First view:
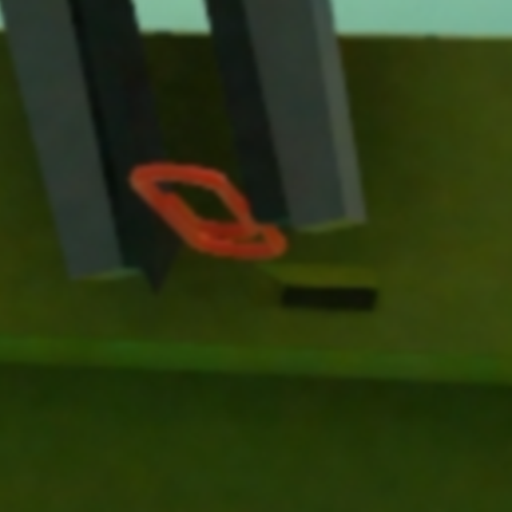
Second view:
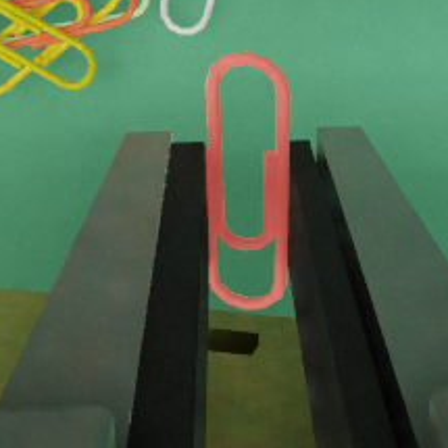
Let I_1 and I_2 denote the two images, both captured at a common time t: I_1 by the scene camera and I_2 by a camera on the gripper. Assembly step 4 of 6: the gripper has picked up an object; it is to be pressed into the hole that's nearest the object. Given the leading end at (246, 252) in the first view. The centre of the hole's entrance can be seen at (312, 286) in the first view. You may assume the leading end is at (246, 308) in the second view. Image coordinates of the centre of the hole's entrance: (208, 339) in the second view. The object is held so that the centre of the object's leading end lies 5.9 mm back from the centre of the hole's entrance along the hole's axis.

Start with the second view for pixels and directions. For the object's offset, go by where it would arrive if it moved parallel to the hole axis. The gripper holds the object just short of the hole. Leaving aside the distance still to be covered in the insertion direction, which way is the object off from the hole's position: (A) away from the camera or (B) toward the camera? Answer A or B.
B
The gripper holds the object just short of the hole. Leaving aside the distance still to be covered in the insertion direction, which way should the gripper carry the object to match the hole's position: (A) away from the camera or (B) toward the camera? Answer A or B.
A
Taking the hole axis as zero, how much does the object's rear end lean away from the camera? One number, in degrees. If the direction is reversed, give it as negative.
-5
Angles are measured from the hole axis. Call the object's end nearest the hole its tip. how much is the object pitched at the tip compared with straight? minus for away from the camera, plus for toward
-5°
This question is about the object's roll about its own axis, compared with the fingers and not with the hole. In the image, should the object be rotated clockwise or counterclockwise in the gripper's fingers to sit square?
counterclockwise
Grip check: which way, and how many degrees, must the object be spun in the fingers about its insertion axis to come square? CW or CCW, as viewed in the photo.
CCW 15°
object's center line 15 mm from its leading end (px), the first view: (209, 210)
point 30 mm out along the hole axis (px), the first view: (252, 241)
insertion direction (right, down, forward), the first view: [0.24, 0.22, 0.95]
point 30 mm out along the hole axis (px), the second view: (195, 67)
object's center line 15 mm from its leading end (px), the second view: (244, 180)
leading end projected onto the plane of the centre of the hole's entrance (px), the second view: (247, 356)
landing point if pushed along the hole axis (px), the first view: (258, 260)
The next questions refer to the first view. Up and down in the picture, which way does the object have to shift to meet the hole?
Down
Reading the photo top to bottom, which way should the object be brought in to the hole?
Toward the bottom
